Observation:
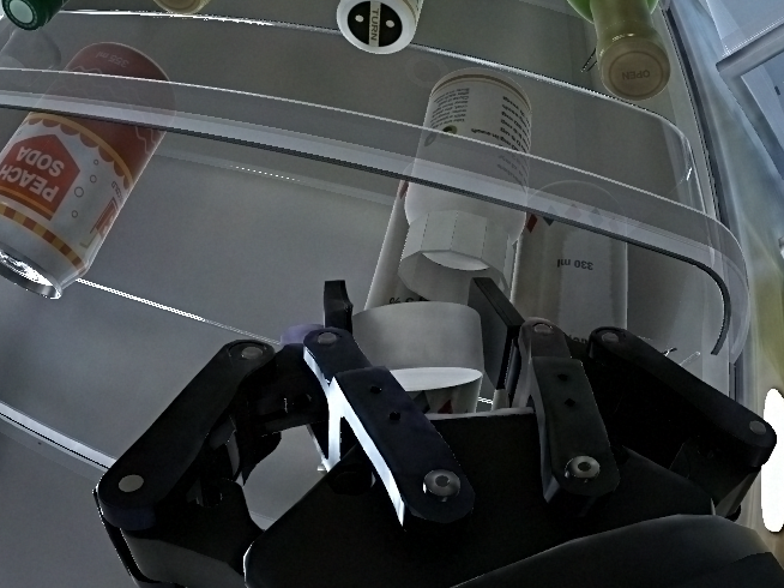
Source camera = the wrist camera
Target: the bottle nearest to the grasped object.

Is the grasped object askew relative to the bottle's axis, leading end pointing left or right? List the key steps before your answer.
Leading end at (411, 323)
10 mm back along its center line: (413, 353)
If it were straight, that would be at (403, 352)
The difference has a component of 9.5 px right
At about 3.17 px/mm, that's 9.5 / 3.17 = 3.0 mm
Its tail end leans asin(3.0 / 10) = 17° that way, so its leading end points left
So: Left
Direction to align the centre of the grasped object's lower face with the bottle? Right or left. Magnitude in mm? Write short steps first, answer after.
Leading end at (411, 323), bottle at (452, 281)
Gap along the axis ≈ 17.8 mm
Pushed straight on, it lands at (423, 275)
Its miss has a component of 30.0 px left
Scale that way ≈ 2.98 px/mm
Offset = 30.0 / 2.98 = 10.1 mm
So: Right, 10.1 mm
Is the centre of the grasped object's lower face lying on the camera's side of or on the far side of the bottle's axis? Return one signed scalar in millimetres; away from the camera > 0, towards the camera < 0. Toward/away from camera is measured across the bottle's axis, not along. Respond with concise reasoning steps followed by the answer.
Leading end at (411, 323), bottle at (452, 281)
Gap along the axis ≈ 17.8 mm
Pushed straight on, it lands at (423, 275)
Its miss has a component of 0.4 px away from the camera
Scale that way ≈ 1.42 px/mm
Offset = 0.4 / 1.42 = 0.3 mm
So: 0.3
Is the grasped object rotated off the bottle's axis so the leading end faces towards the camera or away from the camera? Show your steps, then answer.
Leading end at (411, 323)
10 mm back along its center line: (413, 353)
If it were straight, that would be at (403, 352)
The difference has a component of 1.1 px away from the camera
At about 1.06 px/mm, that's 1.1 / 1.06 = 1.0 mm
Its tail end leans asin(1.0 / 10) = 6° that way, so its leading end points towards the camera
So: Towards
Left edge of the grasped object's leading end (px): (342, 327)
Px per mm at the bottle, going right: 3.0
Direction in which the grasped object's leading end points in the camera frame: [0.00, -0.93, 0.37]
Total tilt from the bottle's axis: 19°
